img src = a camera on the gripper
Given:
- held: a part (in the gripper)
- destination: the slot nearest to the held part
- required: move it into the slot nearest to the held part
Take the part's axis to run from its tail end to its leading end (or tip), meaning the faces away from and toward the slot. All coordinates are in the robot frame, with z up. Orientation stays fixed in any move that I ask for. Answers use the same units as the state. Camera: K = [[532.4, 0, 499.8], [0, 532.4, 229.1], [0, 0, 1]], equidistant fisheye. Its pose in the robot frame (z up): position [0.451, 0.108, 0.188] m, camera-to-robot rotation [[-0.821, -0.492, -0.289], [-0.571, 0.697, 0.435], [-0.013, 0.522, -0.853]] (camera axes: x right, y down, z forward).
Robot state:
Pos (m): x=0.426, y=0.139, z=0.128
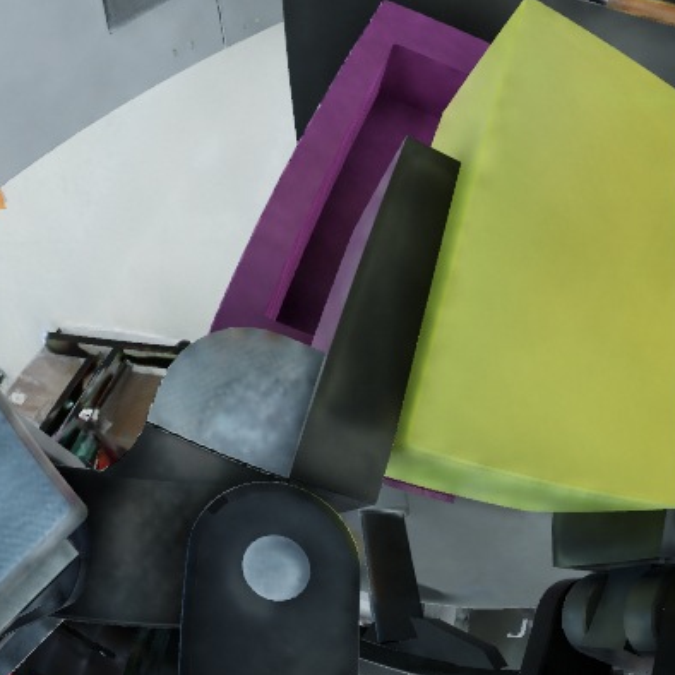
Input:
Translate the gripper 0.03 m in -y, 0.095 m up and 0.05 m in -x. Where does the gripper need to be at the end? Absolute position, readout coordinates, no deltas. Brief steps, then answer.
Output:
Now at x=0.426, y=0.139, z=0.128
Move by x=-0.050, y=-0.030, z=0.095
x: 0.426 - 0.050 = 0.376
y: 0.139 - 0.030 = 0.109
z: 0.128 + 0.095 = 0.223
Answer: x=0.376, y=0.109, z=0.223
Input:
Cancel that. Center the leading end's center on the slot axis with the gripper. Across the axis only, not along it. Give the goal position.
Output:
x=0.442, y=0.133, z=0.113
